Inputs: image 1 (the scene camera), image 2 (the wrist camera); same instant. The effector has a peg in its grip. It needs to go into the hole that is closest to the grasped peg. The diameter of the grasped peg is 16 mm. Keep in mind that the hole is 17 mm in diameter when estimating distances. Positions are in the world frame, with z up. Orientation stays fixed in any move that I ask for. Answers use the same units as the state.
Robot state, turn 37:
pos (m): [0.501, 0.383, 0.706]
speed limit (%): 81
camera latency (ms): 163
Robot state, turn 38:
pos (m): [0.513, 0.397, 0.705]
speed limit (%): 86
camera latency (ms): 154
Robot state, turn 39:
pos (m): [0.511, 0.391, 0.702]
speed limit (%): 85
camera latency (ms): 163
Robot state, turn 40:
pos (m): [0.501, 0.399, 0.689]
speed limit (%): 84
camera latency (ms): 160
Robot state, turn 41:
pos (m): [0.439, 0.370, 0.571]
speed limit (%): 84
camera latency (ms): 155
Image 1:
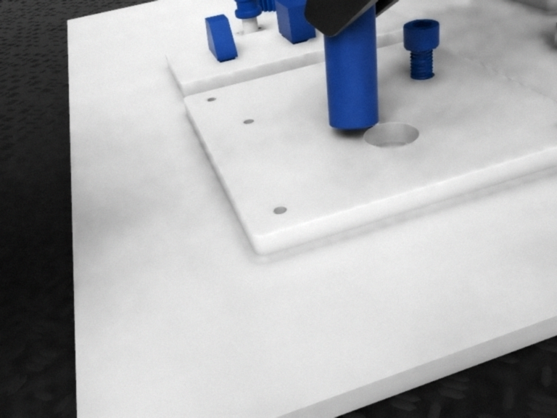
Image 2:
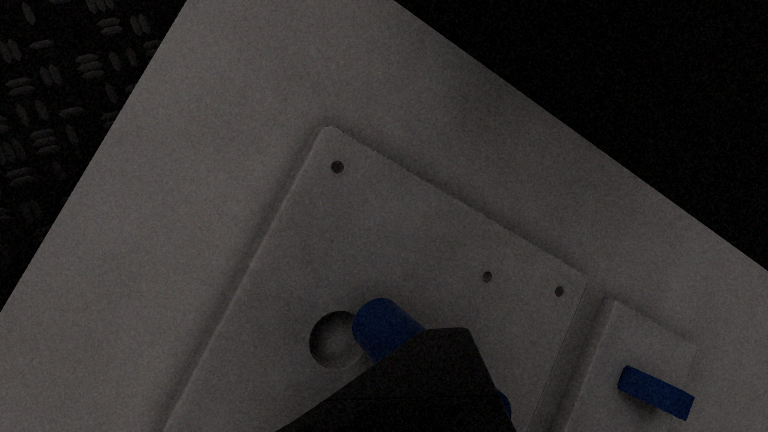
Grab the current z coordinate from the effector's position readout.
0.571
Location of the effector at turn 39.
[0.511, 0.391, 0.702]
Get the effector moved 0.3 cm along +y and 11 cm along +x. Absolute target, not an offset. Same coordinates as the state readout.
[0.549, 0.373, 0.571]
